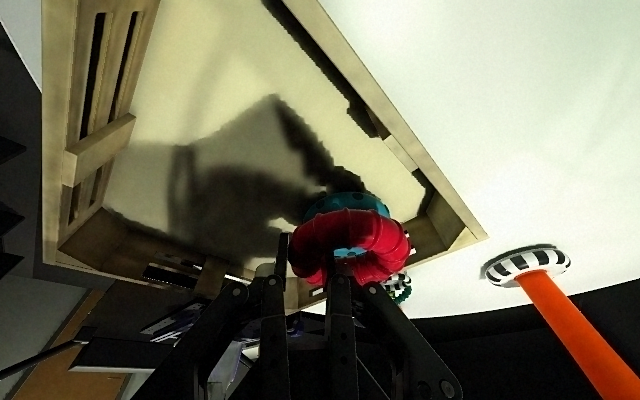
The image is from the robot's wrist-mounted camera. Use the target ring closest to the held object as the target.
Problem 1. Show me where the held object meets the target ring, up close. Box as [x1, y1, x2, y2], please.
[230, 100, 420, 290]
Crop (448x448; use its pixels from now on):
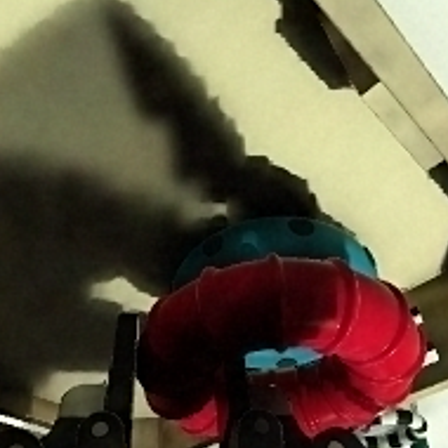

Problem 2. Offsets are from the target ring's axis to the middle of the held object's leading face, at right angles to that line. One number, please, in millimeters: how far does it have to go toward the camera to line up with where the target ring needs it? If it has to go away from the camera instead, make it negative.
-34 mm

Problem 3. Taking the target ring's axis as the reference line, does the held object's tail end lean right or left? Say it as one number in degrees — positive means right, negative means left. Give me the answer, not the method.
-1

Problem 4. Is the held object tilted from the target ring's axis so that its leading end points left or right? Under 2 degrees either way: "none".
none

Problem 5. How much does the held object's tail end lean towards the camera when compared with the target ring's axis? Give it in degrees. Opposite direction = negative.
-1

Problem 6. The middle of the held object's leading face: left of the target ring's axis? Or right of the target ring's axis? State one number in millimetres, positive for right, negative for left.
-3

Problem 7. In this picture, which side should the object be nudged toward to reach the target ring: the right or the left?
It should be nudged toward the right.

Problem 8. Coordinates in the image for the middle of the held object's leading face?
(270, 326)

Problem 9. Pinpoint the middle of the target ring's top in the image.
(277, 326)

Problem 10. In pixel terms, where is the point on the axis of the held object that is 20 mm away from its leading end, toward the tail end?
(277, 377)

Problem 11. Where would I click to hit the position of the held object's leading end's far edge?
(279, 379)

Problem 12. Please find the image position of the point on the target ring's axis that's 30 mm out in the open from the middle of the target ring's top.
(287, 389)

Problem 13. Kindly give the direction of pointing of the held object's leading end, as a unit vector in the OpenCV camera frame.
[-0.02, -0.71, 0.70]

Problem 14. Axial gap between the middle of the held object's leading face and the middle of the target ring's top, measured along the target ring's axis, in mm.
22 mm

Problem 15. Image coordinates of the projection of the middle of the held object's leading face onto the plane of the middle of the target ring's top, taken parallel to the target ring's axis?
(263, 279)

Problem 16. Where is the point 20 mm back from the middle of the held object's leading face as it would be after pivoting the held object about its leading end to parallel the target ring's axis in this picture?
(277, 377)
